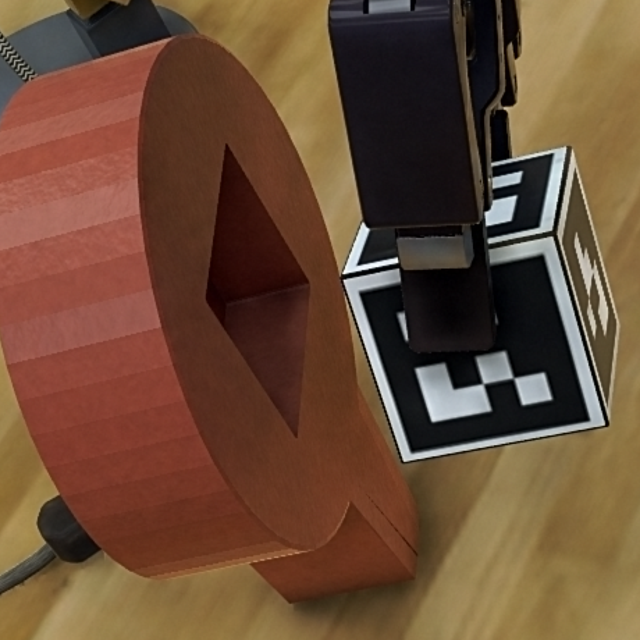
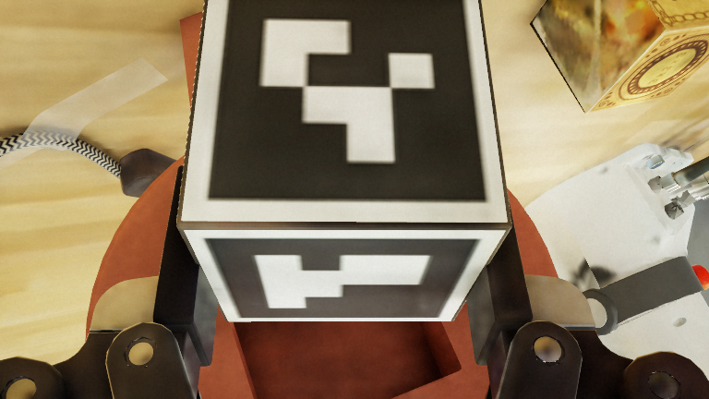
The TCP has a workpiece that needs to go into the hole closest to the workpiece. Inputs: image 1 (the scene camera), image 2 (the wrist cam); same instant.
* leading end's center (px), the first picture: (386, 323)
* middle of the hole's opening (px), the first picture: (261, 291)
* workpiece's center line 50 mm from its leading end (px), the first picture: (566, 287)
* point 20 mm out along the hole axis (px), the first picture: (329, 274)
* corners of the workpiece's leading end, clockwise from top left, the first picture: (372, 187), (428, 364), (401, 465), (338, 277)
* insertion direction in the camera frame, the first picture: [-0.93, 0.21, 0.31]
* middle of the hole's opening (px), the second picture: (332, 311)
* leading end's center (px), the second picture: (340, 218)
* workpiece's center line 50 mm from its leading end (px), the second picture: (344, 108)
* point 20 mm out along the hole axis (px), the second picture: (334, 292)
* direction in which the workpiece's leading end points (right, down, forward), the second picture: [-0.04, 0.45, 0.89]
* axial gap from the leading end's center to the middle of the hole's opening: 30.4 mm
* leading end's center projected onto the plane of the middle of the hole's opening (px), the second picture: (336, 256)
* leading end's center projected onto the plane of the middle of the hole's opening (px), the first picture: (283, 348)

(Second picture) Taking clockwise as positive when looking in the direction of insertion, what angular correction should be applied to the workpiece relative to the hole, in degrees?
-21°

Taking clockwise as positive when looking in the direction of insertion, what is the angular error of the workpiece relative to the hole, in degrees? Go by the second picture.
21°

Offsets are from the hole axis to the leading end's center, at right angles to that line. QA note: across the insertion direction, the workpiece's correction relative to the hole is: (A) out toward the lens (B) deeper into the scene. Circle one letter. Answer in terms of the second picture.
A

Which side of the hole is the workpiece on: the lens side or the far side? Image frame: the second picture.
the far side

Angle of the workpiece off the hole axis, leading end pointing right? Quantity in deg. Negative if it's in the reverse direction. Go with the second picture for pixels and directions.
1

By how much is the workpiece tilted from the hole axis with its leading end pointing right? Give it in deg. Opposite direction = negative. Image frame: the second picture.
1

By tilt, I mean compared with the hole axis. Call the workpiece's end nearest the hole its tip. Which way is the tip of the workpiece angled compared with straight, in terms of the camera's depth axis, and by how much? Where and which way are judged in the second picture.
Toward the camera, 2°

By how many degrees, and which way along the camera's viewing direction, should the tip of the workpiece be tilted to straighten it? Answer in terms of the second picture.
2° away from the camera

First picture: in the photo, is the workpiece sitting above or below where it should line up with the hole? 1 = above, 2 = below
2

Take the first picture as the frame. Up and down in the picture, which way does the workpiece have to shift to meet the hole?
Up
